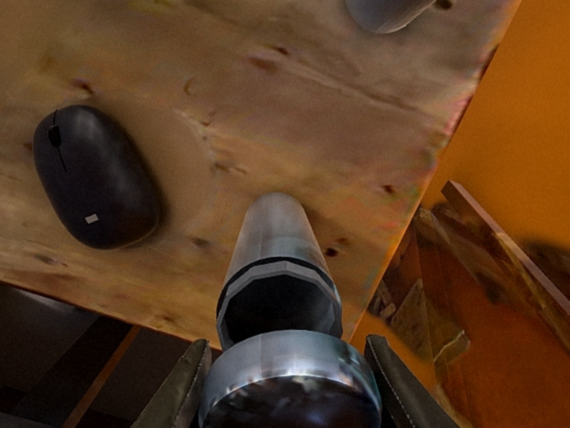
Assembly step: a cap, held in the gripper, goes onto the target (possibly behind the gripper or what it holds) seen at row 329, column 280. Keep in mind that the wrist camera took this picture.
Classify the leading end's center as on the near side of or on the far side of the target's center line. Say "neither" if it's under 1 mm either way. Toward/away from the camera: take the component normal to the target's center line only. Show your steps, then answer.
Leading end at (289, 392), target at (280, 329)
Gap along the axis ≈ 23.8 mm
Pushed straight on, it lands at (285, 338)
Its miss has a component of 9.4 px to the far side
Scale that way ≈ 2.64 px/mm
Offset = 9.4 / 2.64 = 3.6 mm
Answer: Far side

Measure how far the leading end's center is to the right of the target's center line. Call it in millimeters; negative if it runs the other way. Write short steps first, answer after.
Leading end at (289, 392), target at (280, 329)
Gap along the axis ≈ 23.8 mm
Pushed straight on, it lands at (285, 338)
Its miss has a component of 5.1 px right
Scale that way ≈ 2.99 px/mm
Offset = 5.1 / 2.99 = 1.7 mm
Answer: +1.7

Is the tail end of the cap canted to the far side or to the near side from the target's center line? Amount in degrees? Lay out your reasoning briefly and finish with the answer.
If it were straight, the cap would be seen about 43° from end-on
It's seen about 55° from end-on
Its tail end leans 55 - 43 = 12° to the far side, so its leading end points to the near side
Answer: 12° to the far side
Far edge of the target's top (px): (283, 382)
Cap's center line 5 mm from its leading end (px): (290, 411)
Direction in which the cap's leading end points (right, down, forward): [-0.04, -0.45, 0.89]
